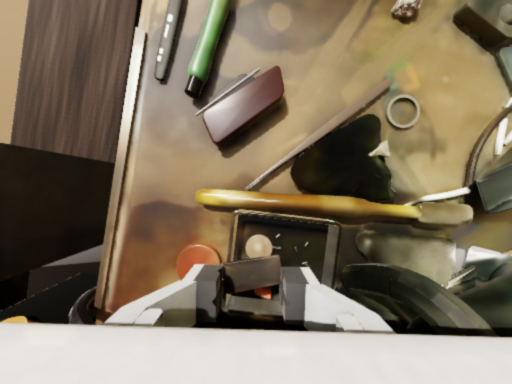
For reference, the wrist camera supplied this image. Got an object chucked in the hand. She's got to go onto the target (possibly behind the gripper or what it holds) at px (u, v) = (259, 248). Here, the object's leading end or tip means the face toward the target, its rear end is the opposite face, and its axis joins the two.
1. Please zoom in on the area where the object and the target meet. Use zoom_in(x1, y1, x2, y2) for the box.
zoom_in(210, 220, 310, 320)
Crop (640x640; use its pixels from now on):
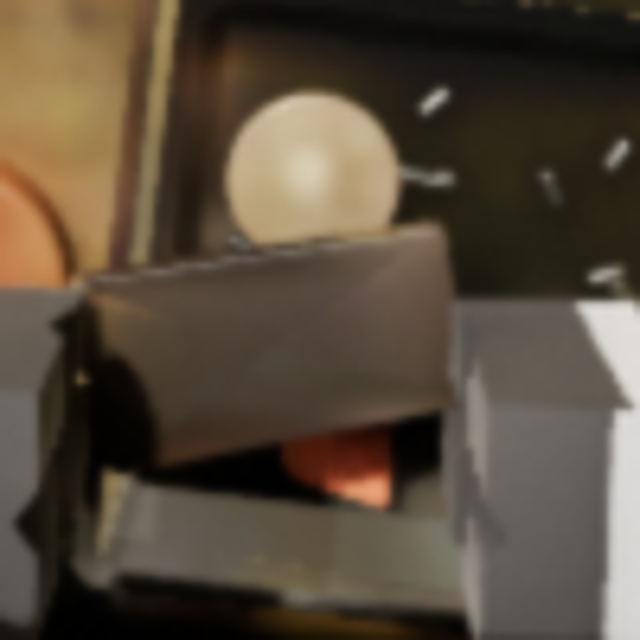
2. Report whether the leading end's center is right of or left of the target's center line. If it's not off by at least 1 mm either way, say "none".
Left
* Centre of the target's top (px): (313, 182)
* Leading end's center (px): (272, 332)
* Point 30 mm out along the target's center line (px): (318, 313)
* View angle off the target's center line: 21 degrees
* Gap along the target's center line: 33 mm
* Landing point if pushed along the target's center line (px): (280, 180)
